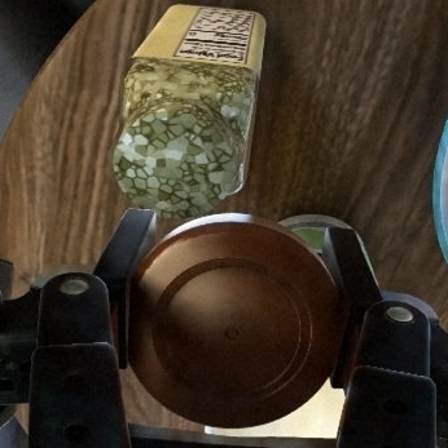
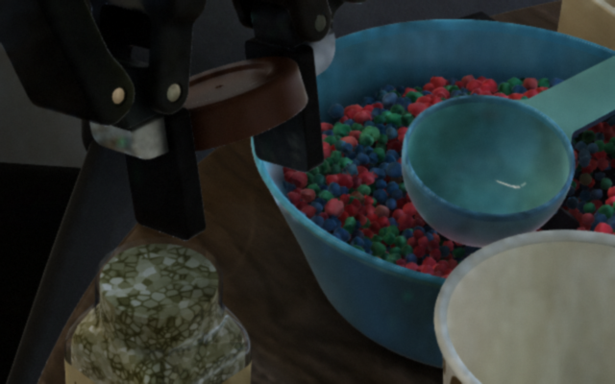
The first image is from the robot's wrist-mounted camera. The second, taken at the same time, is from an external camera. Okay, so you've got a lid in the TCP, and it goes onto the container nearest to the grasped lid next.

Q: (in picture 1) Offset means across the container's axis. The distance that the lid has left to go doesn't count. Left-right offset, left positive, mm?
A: -21.8 mm
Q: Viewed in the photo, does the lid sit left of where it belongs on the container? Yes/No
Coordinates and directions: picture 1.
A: No
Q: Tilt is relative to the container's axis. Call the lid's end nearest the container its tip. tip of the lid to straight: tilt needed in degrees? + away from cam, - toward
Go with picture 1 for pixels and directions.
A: -26°
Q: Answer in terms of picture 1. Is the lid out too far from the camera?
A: Yes
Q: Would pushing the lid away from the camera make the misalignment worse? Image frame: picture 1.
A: Yes
